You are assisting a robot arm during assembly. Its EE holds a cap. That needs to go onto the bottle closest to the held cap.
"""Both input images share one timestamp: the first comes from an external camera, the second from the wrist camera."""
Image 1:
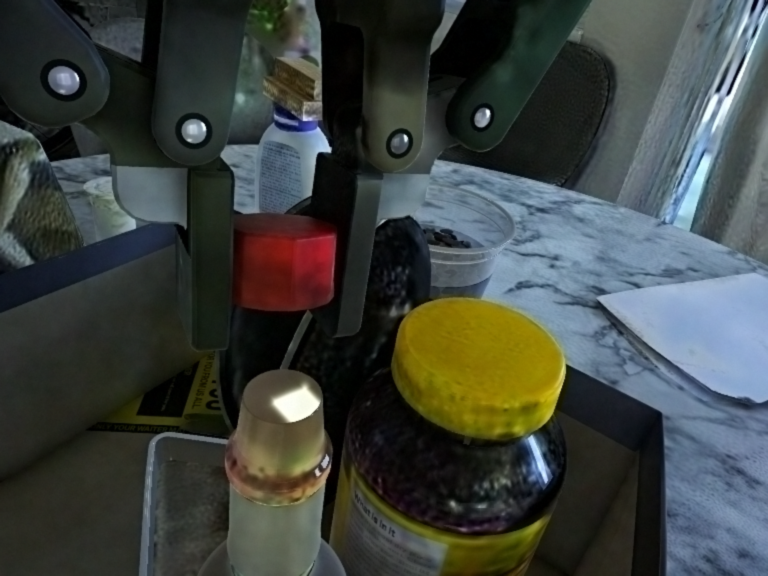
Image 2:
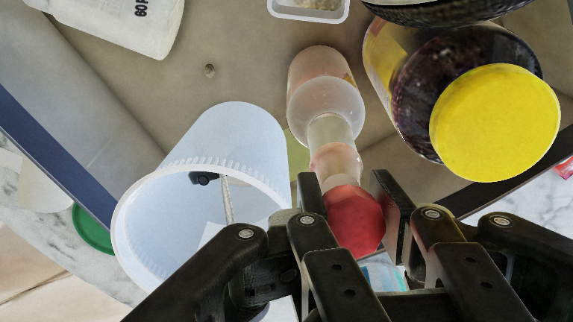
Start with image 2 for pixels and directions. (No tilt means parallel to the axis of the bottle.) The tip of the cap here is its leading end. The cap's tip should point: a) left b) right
b

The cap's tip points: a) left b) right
a

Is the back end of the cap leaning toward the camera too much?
Yes

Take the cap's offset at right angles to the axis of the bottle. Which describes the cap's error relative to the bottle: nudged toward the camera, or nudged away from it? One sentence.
It's nudged toward the camera.

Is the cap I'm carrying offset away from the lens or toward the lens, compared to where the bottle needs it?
It's offset toward the lens.
